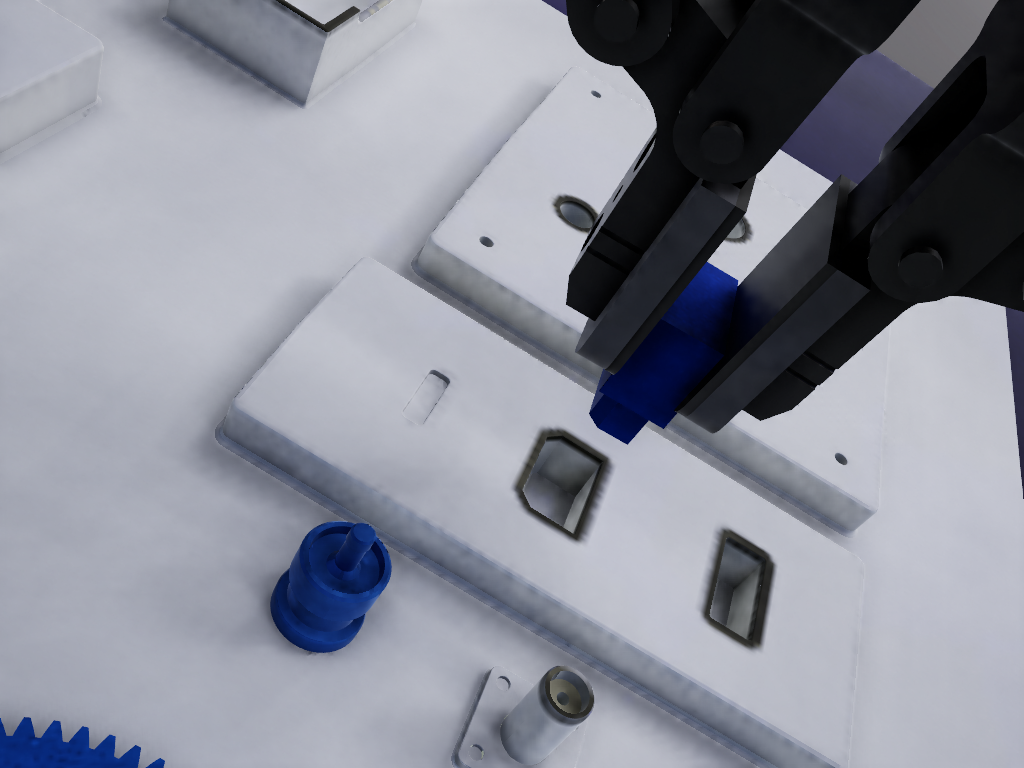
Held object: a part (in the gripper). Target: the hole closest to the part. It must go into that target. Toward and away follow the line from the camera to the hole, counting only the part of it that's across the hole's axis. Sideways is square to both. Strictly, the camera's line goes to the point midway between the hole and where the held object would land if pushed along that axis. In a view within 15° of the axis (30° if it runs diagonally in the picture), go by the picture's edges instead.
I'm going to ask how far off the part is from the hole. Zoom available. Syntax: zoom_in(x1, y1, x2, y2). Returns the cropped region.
zoom_in(420, 230, 830, 640)
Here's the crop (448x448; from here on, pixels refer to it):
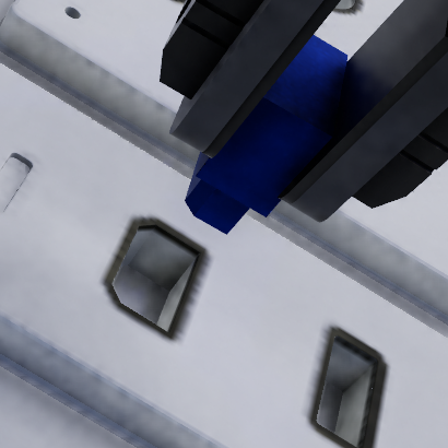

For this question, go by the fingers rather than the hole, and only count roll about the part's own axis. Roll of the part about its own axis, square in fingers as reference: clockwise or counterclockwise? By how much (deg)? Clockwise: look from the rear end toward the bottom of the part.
counterclockwise, 1°

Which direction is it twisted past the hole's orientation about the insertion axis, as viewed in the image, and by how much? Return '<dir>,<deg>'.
counterclockwise,4

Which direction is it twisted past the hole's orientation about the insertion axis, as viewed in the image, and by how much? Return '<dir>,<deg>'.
counterclockwise,4

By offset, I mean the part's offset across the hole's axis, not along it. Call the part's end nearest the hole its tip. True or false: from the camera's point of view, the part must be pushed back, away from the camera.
False

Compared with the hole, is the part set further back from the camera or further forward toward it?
Further back

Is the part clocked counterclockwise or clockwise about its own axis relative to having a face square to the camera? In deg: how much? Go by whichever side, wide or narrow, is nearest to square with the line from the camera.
counterclockwise, 14°

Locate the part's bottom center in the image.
(214, 188)

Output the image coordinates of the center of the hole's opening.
(156, 272)

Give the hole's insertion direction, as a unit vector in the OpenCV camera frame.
[-0.41, 0.64, 0.65]

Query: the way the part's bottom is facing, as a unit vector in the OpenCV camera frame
[-0.42, 0.63, 0.65]

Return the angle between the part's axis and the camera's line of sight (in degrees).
52°

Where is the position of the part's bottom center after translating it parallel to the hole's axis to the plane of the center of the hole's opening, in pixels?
(158, 261)

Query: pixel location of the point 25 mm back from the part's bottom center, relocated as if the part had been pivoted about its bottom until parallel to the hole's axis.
(300, 75)

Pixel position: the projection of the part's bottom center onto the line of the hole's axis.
(212, 199)
